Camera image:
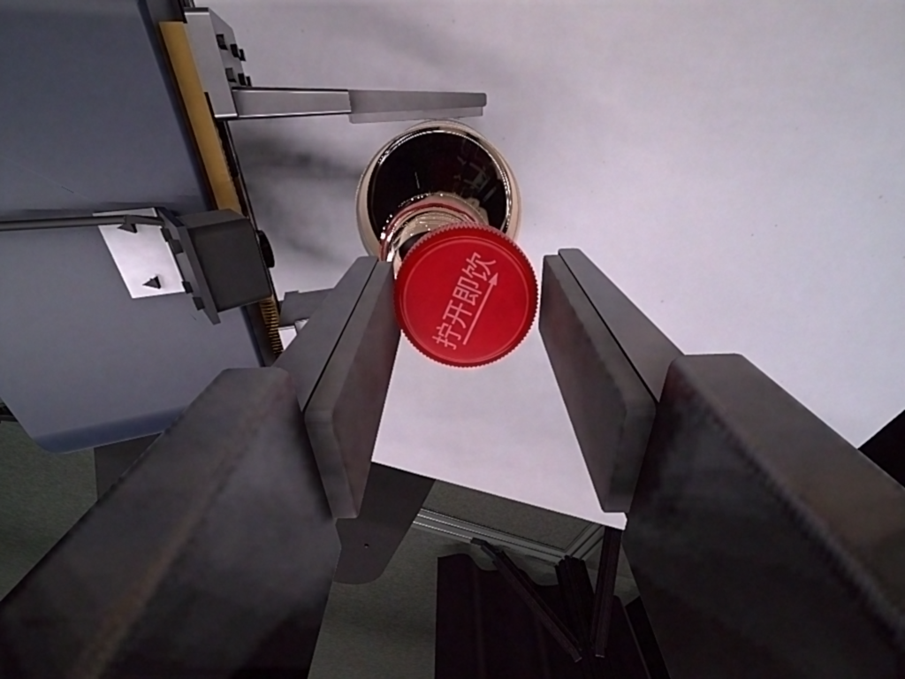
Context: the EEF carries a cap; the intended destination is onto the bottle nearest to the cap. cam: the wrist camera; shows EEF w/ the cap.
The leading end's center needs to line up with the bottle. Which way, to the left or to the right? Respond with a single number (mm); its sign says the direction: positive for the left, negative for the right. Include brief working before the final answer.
Leading end at [464, 289], bottle at [434, 274]
Gap along the axis ≈ 11.7 mm
Pushed straight on, it lands at [463, 271]
Its miss has a component of 29.1 px to the right
Scale that way ≈ 3.97 px/mm
Offset = 29.1 / 3.97 = 7.3 mm
So: 7.3

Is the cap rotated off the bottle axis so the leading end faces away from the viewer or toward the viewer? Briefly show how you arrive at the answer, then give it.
If it were straight, the cap would be seen about 23° from end-on
It's seen about 13° from end-on
Its tail end leans 23 - 13 = 10° toward the viewer, so its leading end points away from the viewer
So: Away

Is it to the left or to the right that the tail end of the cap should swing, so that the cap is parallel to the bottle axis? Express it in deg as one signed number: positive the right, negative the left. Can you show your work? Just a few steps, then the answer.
Leading end at [464, 289]
10 mm back along its center line: [465, 300]
If it were straight, that would be at [466, 308]
The difference has a component of 1.1 px to the left
At about 4.88 px/mm, that's 1.1 / 4.88 = 0.2 mm
Its tail end leans asin(0.2 / 10) = 1° that way, so its leading end points to the right
So: 1

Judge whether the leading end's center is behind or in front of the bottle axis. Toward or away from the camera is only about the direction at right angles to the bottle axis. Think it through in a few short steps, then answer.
Leading end at [464, 289], bottle at [434, 274]
Gap along the axis ≈ 11.7 mm
Pushed straight on, it lands at [463, 271]
Its miss has a component of 3.0 px toward the viewer
Scale that way ≈ 3.76 px/mm
Offset = 3.0 / 3.76 = 0.8 mm
So: In front
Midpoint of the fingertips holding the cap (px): [468, 295]
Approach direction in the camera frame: [-0.01, -0.50, 0.87]
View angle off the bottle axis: 21°
